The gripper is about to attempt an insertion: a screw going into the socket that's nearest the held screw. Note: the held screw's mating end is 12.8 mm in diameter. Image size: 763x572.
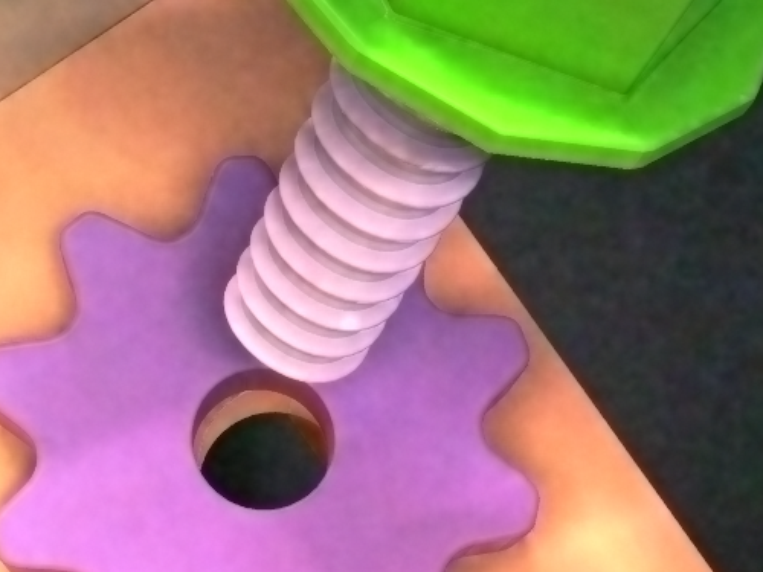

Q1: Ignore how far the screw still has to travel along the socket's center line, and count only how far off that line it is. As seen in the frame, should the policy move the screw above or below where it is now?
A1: Below
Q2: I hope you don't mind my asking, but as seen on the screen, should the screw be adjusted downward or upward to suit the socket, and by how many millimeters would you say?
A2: Downward, 5.3 mm
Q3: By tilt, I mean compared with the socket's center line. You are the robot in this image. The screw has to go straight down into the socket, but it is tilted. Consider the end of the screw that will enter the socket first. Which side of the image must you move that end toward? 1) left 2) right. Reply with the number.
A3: 2
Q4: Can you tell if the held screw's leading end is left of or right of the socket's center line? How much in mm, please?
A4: Right, 0.8 mm
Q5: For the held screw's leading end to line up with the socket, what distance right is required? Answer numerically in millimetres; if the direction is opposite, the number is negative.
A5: -0.8
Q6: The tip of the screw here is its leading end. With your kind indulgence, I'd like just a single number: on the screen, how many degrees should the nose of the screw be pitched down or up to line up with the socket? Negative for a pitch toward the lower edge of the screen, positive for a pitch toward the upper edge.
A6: +15.7°
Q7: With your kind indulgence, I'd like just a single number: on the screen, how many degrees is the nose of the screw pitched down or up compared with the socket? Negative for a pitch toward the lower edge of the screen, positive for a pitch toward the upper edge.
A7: -15.7°
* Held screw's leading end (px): (283, 326)
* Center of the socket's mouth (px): (263, 438)
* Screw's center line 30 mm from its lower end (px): (409, 92)
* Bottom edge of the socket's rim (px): (263, 510)
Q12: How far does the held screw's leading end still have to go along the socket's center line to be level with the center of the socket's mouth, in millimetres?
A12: Unclear when looking along the axis: roughly 10 to 27 mm. A look from the side would settle it.
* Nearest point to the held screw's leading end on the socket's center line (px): (273, 390)
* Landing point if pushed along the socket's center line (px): (272, 382)
